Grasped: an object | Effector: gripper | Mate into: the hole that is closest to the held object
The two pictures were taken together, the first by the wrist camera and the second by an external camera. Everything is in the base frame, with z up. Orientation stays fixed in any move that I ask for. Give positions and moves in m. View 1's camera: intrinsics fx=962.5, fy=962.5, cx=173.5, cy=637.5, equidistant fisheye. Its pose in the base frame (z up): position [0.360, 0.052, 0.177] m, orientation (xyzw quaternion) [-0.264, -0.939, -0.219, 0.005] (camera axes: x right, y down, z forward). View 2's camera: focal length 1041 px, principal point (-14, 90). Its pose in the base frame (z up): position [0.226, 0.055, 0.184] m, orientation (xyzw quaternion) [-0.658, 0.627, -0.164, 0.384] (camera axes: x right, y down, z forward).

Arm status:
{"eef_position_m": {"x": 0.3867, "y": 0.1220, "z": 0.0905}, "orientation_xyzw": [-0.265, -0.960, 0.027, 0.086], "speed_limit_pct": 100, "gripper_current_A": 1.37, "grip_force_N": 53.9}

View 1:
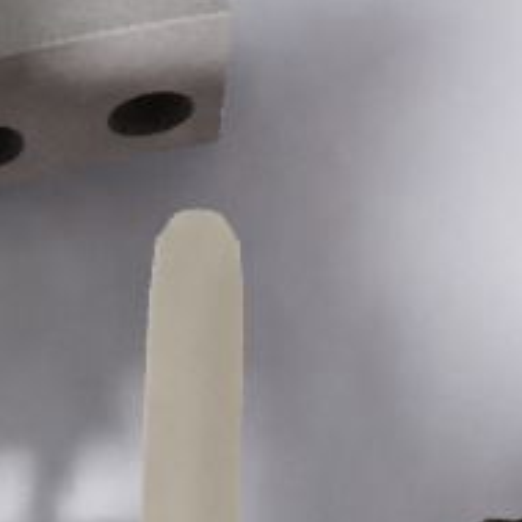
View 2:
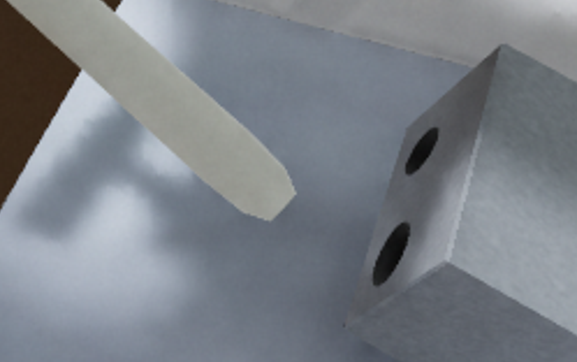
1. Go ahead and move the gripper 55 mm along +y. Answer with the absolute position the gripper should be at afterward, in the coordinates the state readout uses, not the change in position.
{"x": 0.3867, "y": 0.1770, "z": 0.0905}
